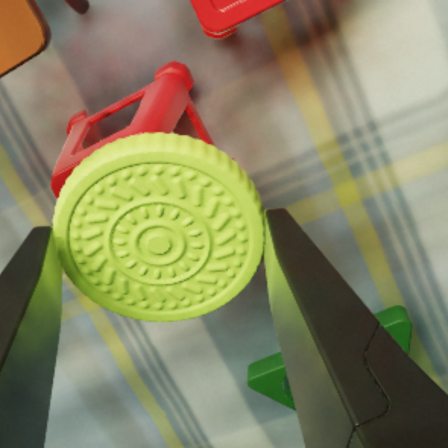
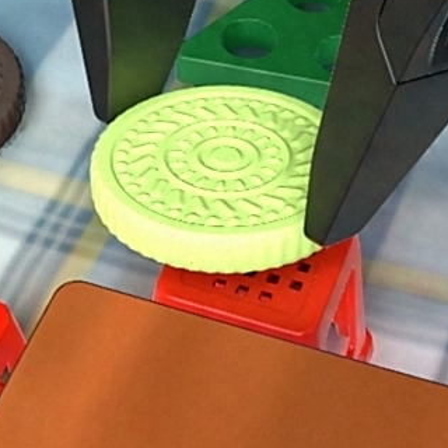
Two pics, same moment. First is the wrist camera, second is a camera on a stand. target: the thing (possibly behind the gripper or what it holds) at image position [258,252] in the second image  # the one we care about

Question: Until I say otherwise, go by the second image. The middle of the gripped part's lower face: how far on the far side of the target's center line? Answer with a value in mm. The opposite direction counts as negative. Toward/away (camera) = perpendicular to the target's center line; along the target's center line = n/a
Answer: 6.7
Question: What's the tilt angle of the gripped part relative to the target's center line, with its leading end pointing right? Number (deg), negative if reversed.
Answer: 0
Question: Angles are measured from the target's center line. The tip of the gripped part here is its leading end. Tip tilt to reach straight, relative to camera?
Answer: 12° away from the camera.
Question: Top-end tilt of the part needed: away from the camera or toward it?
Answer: The top end needs tilting 12° toward the camera.
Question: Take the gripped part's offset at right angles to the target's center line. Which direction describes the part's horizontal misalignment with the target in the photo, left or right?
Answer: Left
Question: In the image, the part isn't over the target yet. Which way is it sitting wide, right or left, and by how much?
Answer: Left, 5.9 mm
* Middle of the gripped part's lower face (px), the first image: (158, 224)
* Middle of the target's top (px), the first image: (125, 206)
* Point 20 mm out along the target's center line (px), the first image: (105, 246)
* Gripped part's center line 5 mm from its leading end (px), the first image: (158, 238)
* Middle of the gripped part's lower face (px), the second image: (224, 191)
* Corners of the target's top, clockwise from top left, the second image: (207, 172), (363, 214), (314, 341), (147, 293)
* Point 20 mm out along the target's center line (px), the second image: (262, 170)
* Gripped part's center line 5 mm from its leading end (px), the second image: (225, 167)
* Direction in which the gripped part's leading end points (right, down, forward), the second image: [-0.02, 0.78, 0.62]
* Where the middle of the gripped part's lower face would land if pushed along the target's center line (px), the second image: (224, 221)
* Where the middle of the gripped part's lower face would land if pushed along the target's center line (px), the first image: (163, 210)
